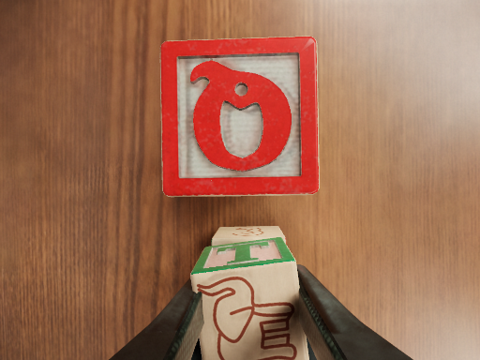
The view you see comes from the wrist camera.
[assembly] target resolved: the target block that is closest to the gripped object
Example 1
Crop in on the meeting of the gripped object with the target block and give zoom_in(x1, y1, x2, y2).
zoom_in(180, 200, 330, 350)
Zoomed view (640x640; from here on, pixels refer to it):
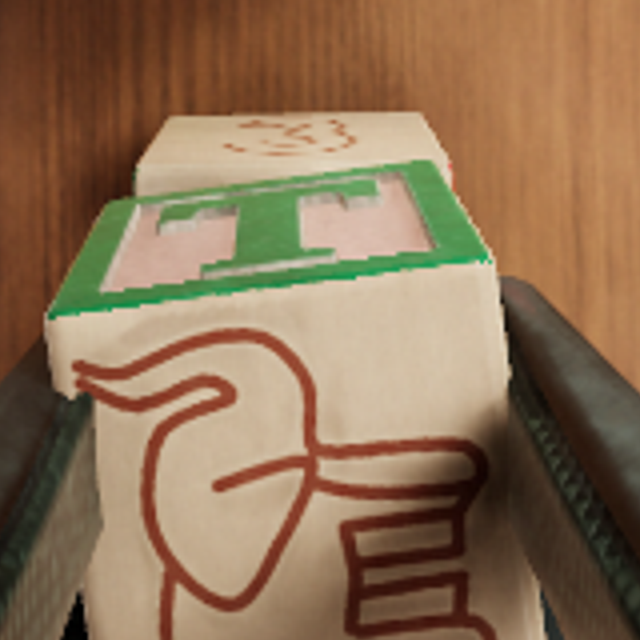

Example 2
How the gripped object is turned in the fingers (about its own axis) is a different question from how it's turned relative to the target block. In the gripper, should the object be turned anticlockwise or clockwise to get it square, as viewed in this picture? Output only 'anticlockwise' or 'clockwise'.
clockwise

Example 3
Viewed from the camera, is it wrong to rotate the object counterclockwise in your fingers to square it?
Yes

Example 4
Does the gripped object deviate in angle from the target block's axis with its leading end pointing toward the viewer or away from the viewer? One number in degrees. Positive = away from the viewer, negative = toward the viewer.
-1

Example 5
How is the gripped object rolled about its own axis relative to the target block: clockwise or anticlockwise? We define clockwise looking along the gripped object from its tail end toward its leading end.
anticlockwise

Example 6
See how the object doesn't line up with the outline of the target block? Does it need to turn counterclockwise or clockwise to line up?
clockwise

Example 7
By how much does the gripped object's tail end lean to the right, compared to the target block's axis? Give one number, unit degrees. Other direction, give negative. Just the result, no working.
1

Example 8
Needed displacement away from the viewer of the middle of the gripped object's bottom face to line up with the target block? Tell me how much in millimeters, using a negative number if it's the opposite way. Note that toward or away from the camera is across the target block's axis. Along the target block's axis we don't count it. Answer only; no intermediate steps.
0
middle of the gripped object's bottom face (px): (291, 344)
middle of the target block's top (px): (295, 323)
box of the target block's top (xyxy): [130, 161, 462, 483]
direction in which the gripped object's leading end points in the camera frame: [0.01, -0.02, 1.00]
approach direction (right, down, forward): [0.04, 0.00, 1.00]
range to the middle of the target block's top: 11.9 cm
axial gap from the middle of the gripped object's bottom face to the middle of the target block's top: 6 mm
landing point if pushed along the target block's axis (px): (292, 322)
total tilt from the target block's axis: 2°
